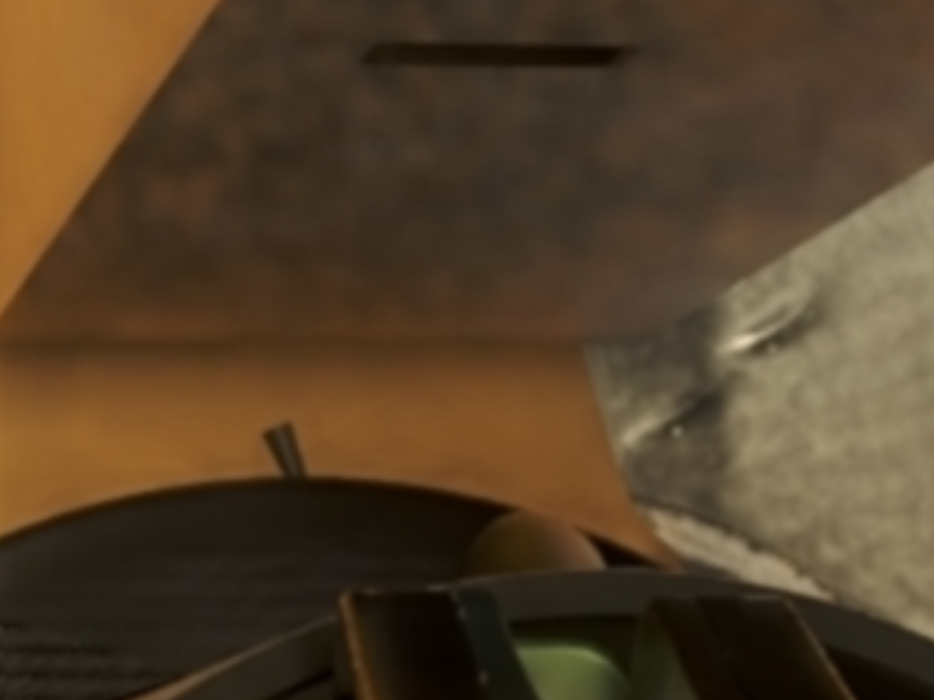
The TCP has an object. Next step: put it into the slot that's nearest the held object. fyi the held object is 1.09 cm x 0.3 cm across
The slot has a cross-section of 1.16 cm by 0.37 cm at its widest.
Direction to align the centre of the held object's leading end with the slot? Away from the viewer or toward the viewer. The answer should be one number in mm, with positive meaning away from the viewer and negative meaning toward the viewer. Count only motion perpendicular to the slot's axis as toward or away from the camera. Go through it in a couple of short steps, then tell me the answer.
Leading end at [530, 641], slot at [499, 55]
Gap along the axis ≈ 27.9 mm
Pushed straight in, it lands at [510, 73]
Its miss has a component of 18.6 px away from the viewer
Scale that way ≈ 5.44 px/mm
Offset = 18.6 / 5.44 = 3.4 mm
So: -3.4

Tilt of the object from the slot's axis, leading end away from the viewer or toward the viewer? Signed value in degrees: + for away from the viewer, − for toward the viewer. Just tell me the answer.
0

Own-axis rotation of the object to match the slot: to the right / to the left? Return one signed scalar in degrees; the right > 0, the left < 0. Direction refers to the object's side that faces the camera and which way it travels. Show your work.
Across its leading end, its midline runs from [433, 643] to [628, 638]
Matched to the slot, that would run from [436, 641] to [624, 641]
So it's rolled about 14° to the left
So: +14

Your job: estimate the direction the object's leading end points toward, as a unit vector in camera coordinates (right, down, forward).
[-0.01, -0.99, 0.10]

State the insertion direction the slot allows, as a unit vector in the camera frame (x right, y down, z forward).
[-0.02, -0.99, 0.11]
